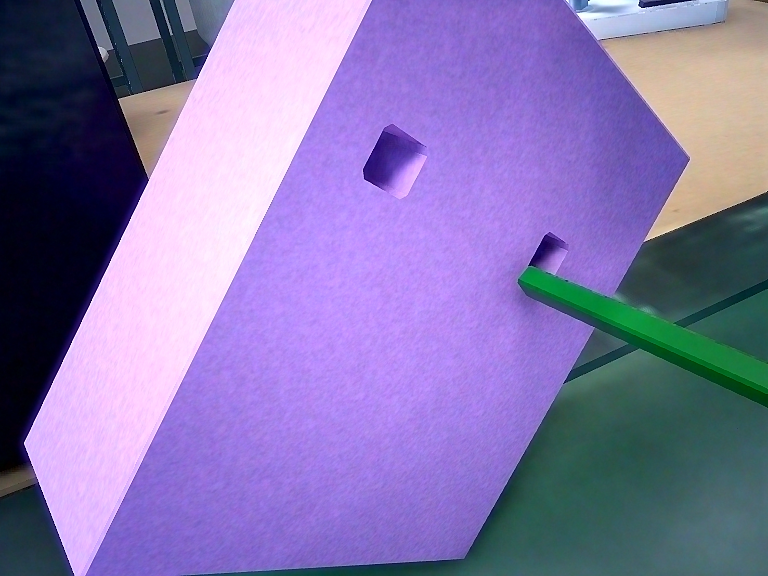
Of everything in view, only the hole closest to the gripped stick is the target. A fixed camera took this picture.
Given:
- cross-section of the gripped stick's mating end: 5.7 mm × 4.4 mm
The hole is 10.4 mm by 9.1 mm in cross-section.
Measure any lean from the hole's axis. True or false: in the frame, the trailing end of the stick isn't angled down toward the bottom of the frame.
True

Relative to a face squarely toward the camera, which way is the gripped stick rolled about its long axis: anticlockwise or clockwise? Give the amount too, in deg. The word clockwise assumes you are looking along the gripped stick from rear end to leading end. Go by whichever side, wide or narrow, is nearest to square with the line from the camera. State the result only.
Clockwise, 22 degrees

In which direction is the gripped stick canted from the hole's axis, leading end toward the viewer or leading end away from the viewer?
Away

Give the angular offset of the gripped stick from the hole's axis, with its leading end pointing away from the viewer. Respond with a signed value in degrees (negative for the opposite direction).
8

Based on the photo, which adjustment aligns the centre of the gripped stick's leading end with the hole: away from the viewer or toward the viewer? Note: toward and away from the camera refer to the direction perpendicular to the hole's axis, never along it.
Away

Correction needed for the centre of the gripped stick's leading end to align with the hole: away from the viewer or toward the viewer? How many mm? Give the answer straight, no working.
Away, 7.1 mm

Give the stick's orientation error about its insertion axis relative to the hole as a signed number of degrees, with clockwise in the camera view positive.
19°
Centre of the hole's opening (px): x=548, y=257
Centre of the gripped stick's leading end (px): x=528, y=280
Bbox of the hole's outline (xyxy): [525, 230, 570, 284]
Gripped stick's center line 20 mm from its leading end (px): x=610, y=316
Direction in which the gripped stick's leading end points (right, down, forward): [-0.53, -0.31, 0.79]
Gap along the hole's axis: 3.0 mm
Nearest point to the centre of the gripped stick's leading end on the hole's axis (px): x=560, y=263
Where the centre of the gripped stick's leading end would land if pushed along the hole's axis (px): x=517, y=275
